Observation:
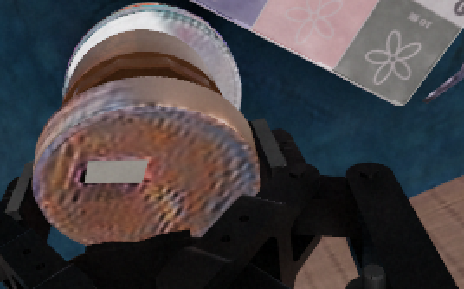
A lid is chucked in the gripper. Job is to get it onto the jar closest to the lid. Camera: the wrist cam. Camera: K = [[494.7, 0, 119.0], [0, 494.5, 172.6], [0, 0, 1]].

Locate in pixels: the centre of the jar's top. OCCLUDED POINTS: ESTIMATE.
[144, 150]

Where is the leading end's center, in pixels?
[144, 164]

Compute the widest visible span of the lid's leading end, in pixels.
219 px

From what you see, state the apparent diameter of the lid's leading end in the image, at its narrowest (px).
152 px

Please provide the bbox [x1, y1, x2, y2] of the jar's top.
[56, 64, 232, 223]

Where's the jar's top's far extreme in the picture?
[150, 224]

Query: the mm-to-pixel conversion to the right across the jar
2.3

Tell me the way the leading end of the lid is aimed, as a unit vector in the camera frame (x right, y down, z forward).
[-0.01, -0.74, 0.67]

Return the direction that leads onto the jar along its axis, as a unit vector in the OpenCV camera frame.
[0.01, -0.46, 0.89]

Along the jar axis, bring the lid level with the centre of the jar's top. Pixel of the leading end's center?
[142, 140]

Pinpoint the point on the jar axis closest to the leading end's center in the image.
[146, 173]

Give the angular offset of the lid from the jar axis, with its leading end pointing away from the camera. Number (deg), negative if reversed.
-21

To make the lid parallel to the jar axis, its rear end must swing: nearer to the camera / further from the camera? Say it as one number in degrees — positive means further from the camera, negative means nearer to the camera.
-21

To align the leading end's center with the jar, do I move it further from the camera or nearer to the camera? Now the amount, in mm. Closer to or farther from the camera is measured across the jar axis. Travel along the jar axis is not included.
further, 4.3 mm
